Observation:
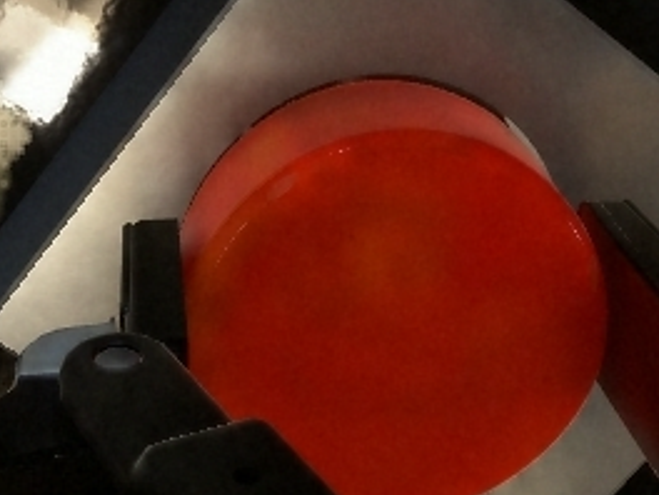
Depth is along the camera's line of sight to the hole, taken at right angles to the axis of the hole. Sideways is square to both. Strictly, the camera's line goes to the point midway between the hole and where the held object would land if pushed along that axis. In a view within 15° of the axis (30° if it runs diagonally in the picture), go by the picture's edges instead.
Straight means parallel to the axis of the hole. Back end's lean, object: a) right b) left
b
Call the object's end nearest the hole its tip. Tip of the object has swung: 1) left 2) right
2
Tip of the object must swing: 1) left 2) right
1
